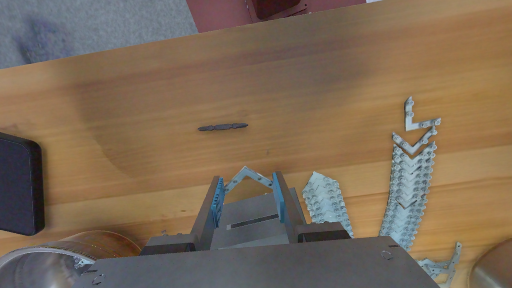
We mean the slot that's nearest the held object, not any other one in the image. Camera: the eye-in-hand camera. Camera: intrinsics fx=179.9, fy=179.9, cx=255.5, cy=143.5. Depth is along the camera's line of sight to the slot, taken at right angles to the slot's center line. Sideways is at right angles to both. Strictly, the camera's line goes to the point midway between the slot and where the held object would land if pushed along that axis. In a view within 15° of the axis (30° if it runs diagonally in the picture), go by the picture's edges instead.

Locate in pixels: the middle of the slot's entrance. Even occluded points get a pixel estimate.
(256, 220)
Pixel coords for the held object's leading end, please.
(249, 191)
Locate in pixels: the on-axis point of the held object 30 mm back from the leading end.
(245, 170)
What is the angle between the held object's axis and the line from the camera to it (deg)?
41°
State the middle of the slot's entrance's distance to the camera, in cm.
19.7 cm
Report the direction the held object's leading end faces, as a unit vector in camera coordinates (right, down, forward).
[0.10, 0.82, 0.56]
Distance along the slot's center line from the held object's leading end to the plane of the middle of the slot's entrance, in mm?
19.9 mm
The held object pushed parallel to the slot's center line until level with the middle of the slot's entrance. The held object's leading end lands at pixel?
(254, 202)
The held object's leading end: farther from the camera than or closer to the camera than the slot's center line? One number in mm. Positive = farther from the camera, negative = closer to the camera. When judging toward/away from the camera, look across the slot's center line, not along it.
+20.2
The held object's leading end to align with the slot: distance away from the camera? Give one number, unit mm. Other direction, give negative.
-20.2
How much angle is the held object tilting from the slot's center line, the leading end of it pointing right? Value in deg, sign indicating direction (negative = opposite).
-10
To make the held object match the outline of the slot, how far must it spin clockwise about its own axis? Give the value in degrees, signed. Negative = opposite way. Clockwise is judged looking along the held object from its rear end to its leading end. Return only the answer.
-1
